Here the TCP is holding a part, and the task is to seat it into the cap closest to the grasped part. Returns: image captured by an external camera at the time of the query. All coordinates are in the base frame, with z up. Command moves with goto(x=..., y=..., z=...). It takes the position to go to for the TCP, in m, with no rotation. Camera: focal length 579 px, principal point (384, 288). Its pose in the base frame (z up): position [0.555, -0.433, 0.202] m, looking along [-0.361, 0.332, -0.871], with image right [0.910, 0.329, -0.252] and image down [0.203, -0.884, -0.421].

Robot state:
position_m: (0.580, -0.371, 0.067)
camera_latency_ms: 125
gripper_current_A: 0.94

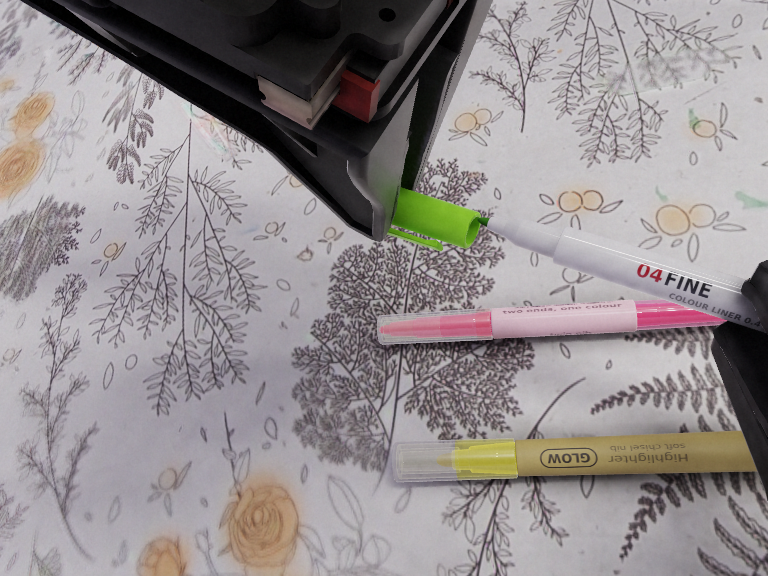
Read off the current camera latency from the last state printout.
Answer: 125 ms
